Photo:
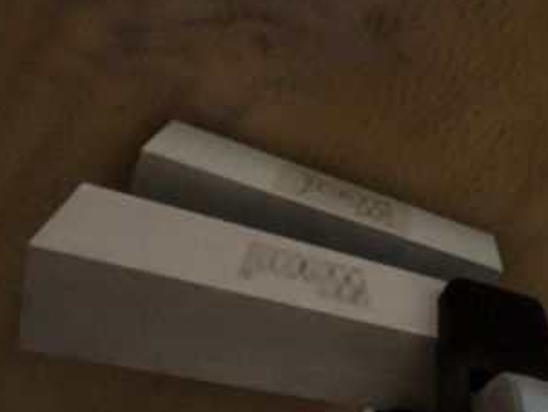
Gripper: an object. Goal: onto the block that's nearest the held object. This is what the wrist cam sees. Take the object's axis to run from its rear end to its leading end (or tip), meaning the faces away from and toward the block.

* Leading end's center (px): [297, 287]
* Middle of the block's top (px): [321, 262]
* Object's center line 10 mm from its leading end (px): [286, 329]
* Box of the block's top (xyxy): [107, 145, 506, 349]
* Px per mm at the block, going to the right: 5.0
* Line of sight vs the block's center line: 37 degrees
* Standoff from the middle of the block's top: 7.4 mm
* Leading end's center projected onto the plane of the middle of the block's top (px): [303, 264]
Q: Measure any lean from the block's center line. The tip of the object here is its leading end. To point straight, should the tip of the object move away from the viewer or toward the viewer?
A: away
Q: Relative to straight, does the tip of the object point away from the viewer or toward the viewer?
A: toward
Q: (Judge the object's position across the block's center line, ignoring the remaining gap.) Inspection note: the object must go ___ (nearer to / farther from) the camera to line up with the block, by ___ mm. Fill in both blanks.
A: Nearer to, 1.4 mm
